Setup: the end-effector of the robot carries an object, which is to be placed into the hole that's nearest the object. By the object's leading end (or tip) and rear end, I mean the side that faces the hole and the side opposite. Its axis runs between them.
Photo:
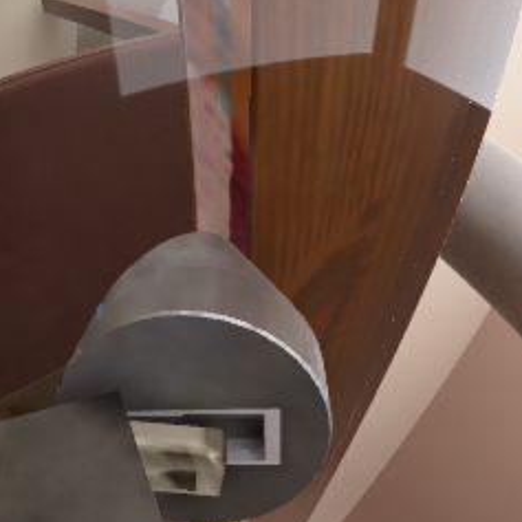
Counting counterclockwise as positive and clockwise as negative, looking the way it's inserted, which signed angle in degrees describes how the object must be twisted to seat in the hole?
11°

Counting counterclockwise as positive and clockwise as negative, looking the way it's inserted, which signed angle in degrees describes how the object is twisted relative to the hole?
-11°

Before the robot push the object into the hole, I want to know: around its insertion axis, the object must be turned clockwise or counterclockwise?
Counterclockwise

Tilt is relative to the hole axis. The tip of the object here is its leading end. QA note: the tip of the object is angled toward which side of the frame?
Left

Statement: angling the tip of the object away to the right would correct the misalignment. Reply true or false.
true

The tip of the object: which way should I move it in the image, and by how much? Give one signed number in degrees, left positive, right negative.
-4°

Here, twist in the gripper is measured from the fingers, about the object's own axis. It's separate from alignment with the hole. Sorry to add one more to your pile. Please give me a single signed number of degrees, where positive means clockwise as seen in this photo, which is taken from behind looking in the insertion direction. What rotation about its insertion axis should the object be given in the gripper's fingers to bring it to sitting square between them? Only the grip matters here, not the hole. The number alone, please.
-10

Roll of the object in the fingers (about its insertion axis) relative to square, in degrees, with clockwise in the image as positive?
10°

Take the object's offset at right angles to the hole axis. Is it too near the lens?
No

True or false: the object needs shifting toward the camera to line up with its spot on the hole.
True

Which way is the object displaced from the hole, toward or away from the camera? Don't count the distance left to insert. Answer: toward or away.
away

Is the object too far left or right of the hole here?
left

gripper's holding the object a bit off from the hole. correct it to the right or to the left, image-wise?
to the right
